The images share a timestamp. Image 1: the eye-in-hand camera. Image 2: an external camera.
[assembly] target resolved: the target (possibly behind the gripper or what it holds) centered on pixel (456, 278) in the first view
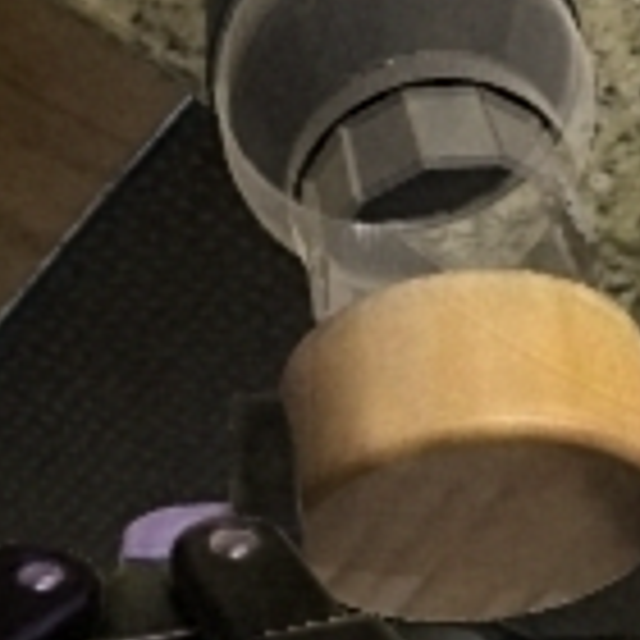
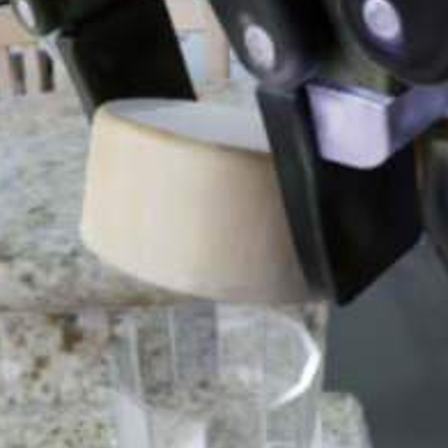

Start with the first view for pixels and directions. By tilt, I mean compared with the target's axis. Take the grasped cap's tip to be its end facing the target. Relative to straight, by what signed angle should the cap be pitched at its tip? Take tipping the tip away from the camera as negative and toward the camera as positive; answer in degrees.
-13°
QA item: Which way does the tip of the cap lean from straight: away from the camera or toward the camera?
The tip leans 13° toward the camera.
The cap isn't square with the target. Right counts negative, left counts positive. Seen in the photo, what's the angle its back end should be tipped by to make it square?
-6°
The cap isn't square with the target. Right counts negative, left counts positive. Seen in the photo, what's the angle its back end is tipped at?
6°
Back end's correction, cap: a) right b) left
a
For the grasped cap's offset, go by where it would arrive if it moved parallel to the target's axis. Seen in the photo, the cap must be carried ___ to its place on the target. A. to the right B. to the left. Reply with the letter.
A
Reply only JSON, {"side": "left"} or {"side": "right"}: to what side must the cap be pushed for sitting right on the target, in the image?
{"side": "right"}
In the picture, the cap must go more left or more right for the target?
More right
